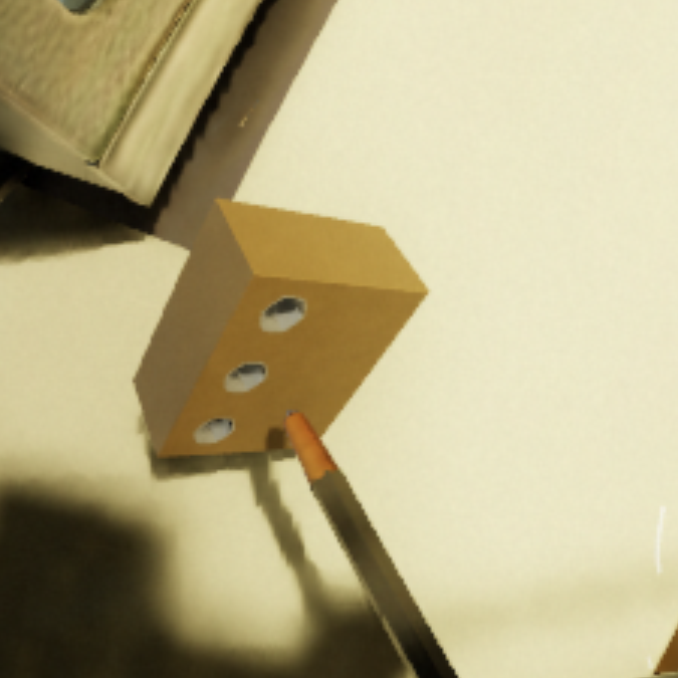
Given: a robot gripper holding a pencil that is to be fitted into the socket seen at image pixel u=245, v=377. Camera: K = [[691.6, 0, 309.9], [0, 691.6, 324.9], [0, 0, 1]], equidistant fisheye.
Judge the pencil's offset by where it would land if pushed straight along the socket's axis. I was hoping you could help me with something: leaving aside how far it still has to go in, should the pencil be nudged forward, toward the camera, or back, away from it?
forward

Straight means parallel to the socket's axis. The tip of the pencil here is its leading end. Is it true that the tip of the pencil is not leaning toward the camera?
No

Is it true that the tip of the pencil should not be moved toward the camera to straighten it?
Yes

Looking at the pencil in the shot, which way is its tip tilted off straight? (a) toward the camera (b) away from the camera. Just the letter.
a

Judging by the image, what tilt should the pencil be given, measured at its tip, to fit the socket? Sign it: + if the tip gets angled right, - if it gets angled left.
2°

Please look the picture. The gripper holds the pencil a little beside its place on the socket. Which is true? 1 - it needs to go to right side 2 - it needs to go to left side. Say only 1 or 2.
2

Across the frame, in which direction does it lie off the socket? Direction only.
right
